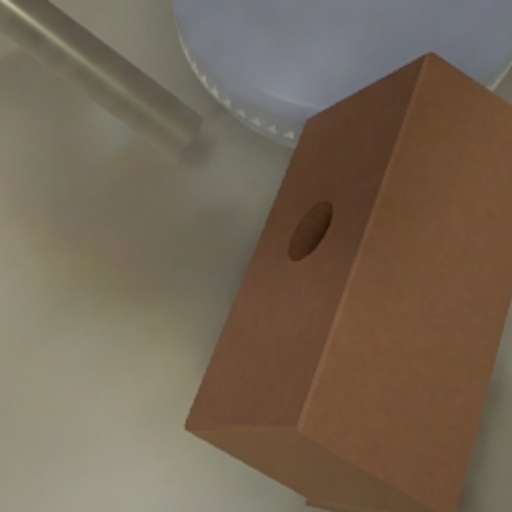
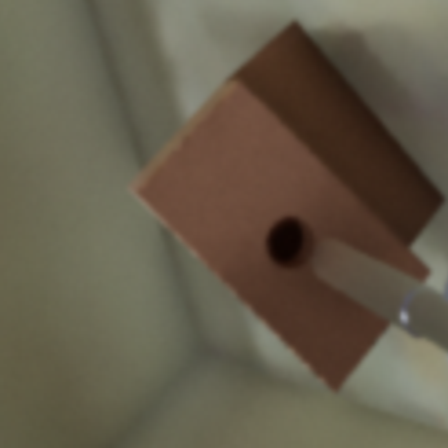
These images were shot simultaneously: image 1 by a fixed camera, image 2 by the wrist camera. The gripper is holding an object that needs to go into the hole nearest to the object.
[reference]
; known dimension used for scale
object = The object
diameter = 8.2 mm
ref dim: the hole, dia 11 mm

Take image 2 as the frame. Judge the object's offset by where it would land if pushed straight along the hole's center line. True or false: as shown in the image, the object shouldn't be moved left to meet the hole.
False
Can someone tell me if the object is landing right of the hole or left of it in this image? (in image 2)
It's landing right of it.
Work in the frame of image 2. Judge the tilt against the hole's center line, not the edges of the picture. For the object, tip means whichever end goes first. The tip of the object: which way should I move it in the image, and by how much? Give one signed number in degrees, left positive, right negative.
-4°
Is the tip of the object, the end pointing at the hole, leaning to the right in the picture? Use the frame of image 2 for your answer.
No
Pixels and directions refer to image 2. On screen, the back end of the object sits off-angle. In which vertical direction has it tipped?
Down
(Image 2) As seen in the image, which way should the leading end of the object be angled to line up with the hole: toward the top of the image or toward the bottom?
bottom
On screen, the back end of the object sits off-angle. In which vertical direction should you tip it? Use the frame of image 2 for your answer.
Up
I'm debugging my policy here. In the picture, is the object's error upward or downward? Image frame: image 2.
Downward
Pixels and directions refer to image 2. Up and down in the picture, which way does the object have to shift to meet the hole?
Up
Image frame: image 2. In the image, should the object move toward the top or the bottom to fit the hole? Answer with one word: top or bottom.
top
